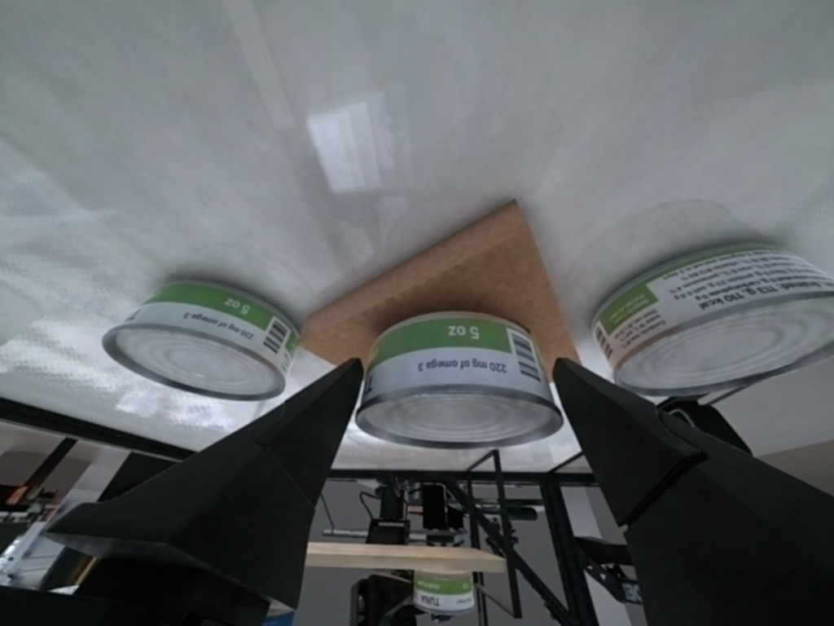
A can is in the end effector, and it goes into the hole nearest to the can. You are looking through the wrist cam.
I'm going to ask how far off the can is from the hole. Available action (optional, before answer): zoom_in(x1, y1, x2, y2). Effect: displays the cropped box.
zoom_in(200, 140, 590, 530)
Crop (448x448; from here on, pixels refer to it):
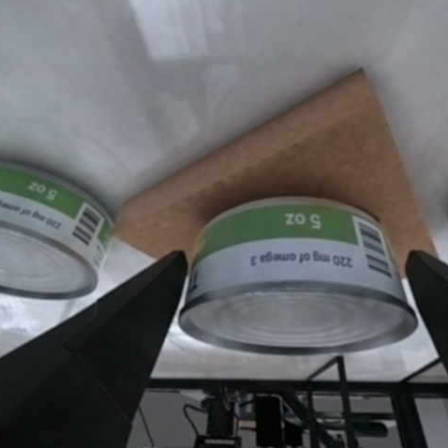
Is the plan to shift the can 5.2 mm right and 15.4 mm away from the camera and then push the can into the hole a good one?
Yes. It's already straight, so go ahead.
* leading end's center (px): (287, 250)
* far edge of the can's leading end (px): (291, 285)
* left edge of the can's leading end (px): (202, 254)
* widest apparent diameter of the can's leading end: 184 px
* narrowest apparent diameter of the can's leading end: 91 px
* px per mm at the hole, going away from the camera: 1.0
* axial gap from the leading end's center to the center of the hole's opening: 8.2 mm
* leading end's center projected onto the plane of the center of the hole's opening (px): (286, 235)
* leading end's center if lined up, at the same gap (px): (300, 265)
